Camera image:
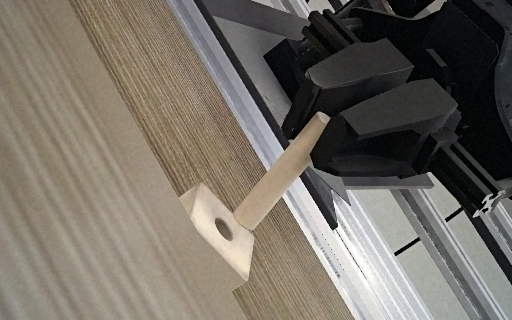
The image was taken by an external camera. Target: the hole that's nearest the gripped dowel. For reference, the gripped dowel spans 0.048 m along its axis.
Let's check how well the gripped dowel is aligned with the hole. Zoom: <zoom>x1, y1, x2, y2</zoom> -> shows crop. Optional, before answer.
<zoom>180, 140, 310, 270</zoom>
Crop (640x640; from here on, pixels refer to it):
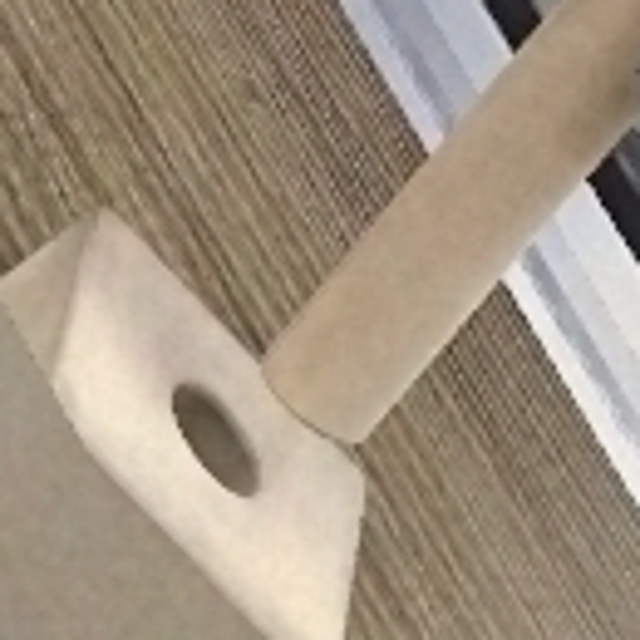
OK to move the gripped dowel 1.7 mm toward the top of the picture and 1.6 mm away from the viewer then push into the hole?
Not yet. Tilt the gripped dowel's back end 13° toward the bottom of the picture, pivoting on its leading end. Then make that move, and push it straight in.
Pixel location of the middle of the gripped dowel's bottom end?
(309, 401)
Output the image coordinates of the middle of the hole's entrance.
(219, 437)
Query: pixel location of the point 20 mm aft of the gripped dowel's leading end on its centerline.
(482, 197)
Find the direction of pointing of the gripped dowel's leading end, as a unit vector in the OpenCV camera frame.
[-0.61, 0.73, 0.32]
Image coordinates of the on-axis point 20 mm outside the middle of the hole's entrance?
(430, 285)
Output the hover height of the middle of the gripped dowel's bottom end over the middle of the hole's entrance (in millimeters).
8.1
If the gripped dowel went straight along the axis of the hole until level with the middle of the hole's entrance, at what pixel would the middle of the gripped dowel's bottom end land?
(225, 462)
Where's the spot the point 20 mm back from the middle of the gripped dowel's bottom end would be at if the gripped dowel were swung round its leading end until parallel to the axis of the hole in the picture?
(524, 246)
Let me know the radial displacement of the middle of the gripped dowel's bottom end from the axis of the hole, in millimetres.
2.3
